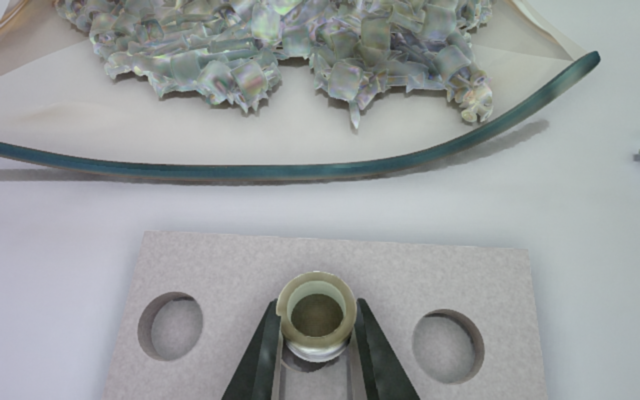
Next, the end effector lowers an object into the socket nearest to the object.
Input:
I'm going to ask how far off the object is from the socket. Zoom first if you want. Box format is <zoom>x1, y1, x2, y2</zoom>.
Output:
<zoom>200, 210, 390, 400</zoom>
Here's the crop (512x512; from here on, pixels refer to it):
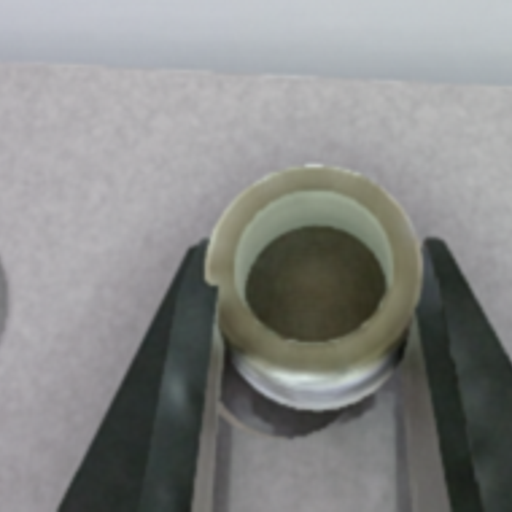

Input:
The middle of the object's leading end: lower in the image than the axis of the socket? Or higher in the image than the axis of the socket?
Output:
higher

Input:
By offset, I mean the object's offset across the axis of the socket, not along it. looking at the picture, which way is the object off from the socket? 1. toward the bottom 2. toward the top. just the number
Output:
2

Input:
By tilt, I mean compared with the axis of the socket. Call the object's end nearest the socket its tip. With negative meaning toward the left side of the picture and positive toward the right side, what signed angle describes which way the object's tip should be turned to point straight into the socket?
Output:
+3°

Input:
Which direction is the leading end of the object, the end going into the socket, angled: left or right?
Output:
left

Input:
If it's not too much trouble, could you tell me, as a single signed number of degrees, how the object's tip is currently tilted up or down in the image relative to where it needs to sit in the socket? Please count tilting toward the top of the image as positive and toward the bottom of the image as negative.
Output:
-12°

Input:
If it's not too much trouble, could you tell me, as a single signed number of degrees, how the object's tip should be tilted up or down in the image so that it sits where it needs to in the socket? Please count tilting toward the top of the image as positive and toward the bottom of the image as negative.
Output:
+12°

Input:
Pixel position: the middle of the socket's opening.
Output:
(282, 337)

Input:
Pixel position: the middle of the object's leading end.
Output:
(317, 316)

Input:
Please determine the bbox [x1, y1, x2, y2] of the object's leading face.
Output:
[225, 228, 410, 414]

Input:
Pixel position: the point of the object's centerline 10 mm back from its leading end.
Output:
(314, 272)

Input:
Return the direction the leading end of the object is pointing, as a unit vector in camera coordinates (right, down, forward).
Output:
[0.02, 0.57, 0.82]

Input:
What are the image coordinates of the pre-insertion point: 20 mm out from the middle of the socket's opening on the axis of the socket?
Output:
(251, 313)

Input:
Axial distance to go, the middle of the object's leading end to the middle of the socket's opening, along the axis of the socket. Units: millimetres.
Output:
Can't tell exactly when looking along the axis: probably 0 to 10 mm. A look from the side would help.

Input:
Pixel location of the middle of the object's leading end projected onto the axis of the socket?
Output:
(272, 330)

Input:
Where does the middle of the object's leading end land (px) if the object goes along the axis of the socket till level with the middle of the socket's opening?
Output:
(323, 324)
